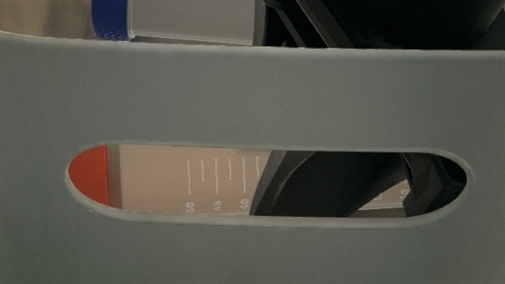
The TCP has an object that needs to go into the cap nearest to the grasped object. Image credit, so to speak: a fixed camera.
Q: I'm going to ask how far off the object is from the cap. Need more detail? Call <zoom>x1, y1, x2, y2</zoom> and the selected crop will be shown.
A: <zoom>40, 4, 320, 284</zoom>
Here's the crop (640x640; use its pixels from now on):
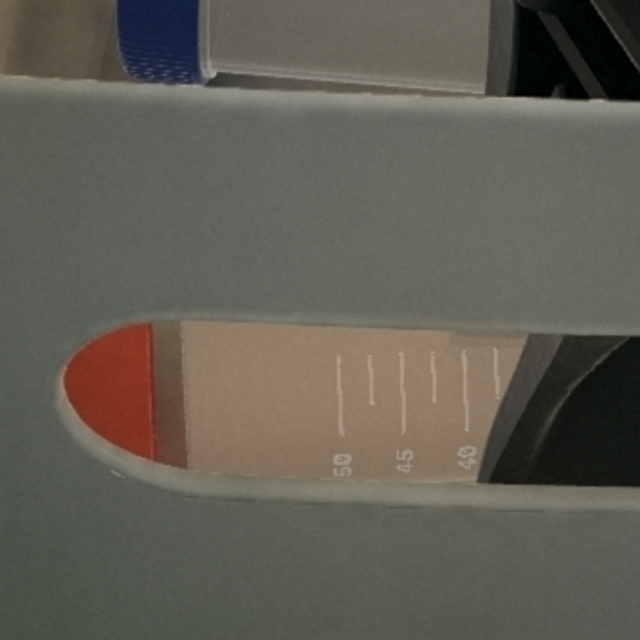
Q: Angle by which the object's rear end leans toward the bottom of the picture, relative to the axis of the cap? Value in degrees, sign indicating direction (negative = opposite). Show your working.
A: Leading end at (186, 394)
30 mm back along its center line: (408, 383)
If it were straight, that would be at (408, 386)
The difference has a component of 3.0 px toward the top of the picture
At about 7.35 px/mm, that's 3.0 / 7.35 = 0.4 mm
Its rear end leans asin(0.4 / 30) = 1° that way, so its leading end points toward the bottom of the picture
So: -1
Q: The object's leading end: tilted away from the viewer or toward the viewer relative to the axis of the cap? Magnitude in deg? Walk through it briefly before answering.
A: If it were straight, the object would be seen about 90° from end-on
It's seen about 89° from end-on
Its rear end leans 90 - 89 = 1° toward the viewer, so its leading end points away from the viewer
So: Away, 1°
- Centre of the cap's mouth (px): (151, 372)
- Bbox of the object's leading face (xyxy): [180, 283, 192, 504]
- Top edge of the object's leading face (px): (181, 283)
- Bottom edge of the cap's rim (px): (155, 492)
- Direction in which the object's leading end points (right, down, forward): [-0.99, 0.05, -0.10]
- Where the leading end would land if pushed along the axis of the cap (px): (152, 395)
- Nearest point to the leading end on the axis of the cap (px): (186, 371)
